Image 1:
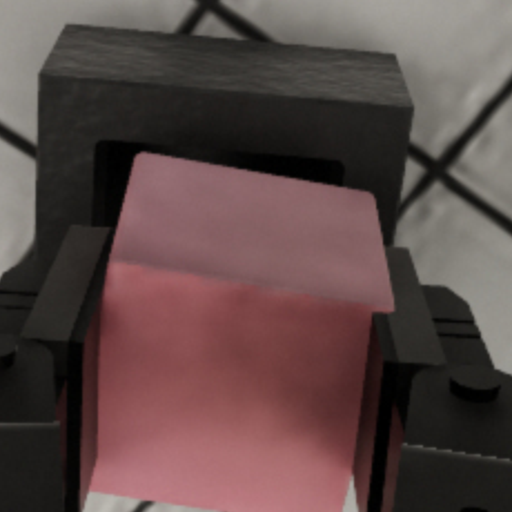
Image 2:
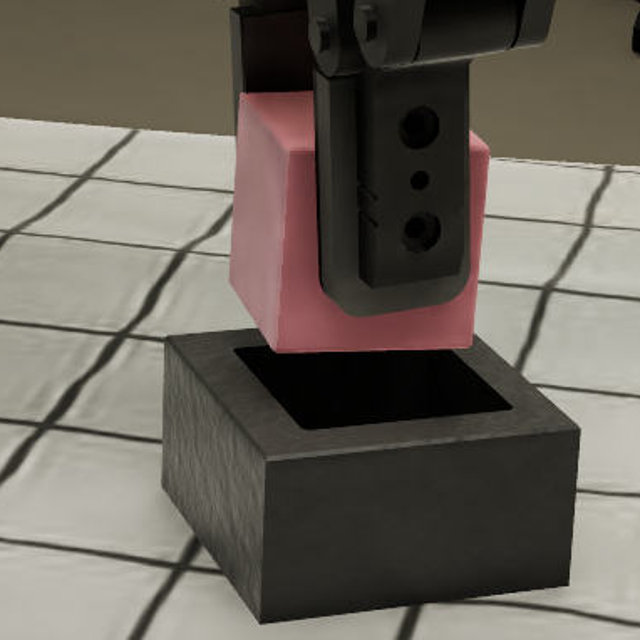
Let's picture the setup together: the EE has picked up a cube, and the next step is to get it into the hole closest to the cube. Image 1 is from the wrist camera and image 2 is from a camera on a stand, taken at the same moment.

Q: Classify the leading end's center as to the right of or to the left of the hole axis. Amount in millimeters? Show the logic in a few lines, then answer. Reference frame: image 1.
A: Leading end at (235, 272), hole at (211, 259)
Gap along the axis ≈ 9.5 mm
Pushed straight in, it lands at (237, 243)
Its miss has a component of 24.8 px right
Scale that way ≈ 6.78 px/mm
Offset = 24.8 / 6.78 = 3.7 mm
Answer: 3.7 mm right
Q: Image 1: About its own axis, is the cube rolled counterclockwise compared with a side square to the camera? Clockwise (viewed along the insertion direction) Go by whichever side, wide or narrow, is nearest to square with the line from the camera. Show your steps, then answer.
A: Across its leading end, its midline runs from (119, 252) to (350, 291)
Square to the camera, that would run from (118, 266) to (352, 278)
So it's rolled about 8° clockwise
Answer: No
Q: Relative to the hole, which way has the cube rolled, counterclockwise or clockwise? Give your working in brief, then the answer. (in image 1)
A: Across its leading end, its midline runs from (119, 252) to (350, 291)
Matched to the hole, that would run from (118, 262) to (352, 282)
So it's rolled about 5° clockwise
Answer: Clockwise
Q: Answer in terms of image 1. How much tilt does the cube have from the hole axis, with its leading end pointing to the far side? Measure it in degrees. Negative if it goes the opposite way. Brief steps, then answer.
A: Leading end at (235, 272)
30 mm back along its center line: (229, 392)
If it were straight, that would be at (231, 386)
The difference has a component of 6.4 px to the far side
At about 7.29 px/mm, that's 6.4 / 7.29 = 0.9 mm
Its rear end leans asin(0.9 / 30) = 2° that way, so its leading end points to the near side
Answer: -2
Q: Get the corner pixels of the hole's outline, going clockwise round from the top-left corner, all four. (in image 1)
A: (95, 138), (345, 160), (318, 370), (85, 352)
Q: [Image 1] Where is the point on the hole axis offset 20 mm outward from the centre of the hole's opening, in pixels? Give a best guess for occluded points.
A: (205, 325)
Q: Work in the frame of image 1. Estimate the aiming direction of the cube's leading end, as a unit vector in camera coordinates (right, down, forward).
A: [0.00, -0.42, 0.91]
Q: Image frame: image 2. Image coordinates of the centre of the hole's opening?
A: (370, 378)
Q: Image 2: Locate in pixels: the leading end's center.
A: (347, 315)
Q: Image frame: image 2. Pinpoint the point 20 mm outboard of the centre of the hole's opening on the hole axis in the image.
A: (375, 259)
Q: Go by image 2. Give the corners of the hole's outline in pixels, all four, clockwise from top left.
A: (231, 348), (430, 330), (516, 409), (303, 431)
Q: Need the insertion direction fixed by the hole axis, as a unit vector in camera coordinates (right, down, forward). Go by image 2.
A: [-0.04, 0.94, 0.34]
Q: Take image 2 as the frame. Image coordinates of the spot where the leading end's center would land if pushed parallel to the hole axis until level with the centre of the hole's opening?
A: (344, 371)
